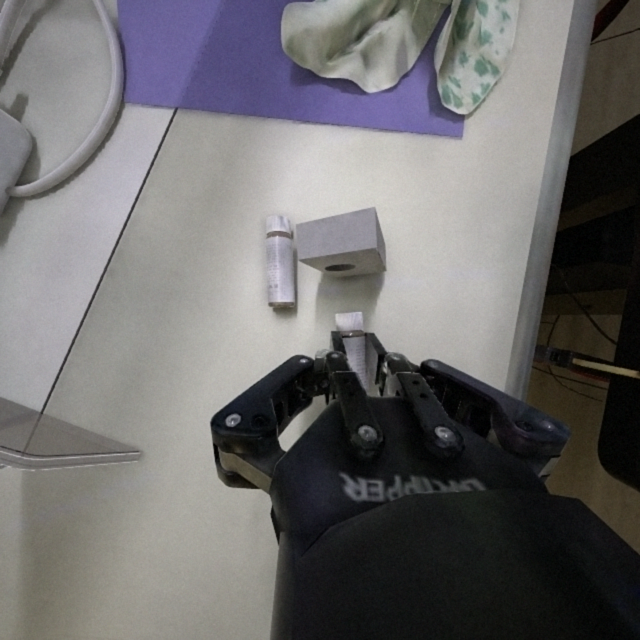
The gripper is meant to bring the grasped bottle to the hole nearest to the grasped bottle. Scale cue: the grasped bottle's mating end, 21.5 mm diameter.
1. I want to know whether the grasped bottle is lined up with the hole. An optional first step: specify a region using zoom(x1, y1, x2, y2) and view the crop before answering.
zoom(250, 240, 420, 410)
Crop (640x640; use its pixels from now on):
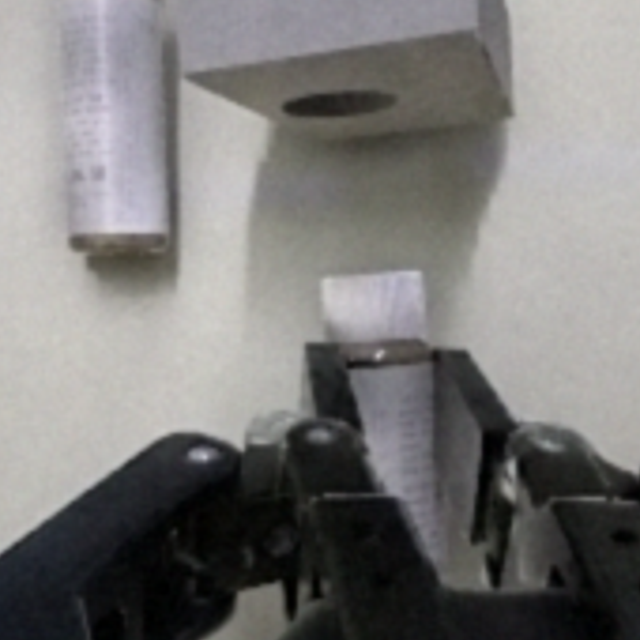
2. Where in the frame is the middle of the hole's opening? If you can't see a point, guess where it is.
(339, 105)
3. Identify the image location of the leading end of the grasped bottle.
(371, 275)
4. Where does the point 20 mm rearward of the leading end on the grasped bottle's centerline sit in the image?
(377, 369)
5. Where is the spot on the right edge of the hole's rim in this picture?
(398, 100)
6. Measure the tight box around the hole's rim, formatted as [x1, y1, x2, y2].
[280, 91, 398, 117]
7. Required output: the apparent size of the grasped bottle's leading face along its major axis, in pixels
101
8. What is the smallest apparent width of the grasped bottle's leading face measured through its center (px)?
3
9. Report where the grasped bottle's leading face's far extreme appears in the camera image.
(370, 276)
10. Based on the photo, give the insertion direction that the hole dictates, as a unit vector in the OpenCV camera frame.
[-0.05, -1.00, -0.02]
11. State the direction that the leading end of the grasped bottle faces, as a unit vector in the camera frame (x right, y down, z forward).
[-0.07, -1.00, 0.01]
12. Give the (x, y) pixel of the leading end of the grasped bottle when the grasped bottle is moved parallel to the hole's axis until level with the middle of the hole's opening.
(363, 110)
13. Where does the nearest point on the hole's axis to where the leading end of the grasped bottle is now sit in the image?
(348, 276)
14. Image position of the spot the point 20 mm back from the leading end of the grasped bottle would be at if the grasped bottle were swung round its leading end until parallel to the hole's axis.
(376, 369)
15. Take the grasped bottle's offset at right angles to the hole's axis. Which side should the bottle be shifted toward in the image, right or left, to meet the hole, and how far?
Left, 4.8 mm
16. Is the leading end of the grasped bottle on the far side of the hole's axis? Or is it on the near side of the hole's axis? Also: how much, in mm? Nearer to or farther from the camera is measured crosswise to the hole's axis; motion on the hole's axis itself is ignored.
Can't tell exactly from this view: somewhere between 1.0 mm to the near side and 14.0 mm to the far side. I'd look again from closer, or from another side.
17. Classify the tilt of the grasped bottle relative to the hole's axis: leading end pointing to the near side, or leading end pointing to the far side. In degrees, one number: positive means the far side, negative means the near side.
+1
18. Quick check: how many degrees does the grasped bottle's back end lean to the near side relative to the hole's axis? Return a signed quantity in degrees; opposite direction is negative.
+1
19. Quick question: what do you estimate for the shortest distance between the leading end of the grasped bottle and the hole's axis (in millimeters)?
8.4
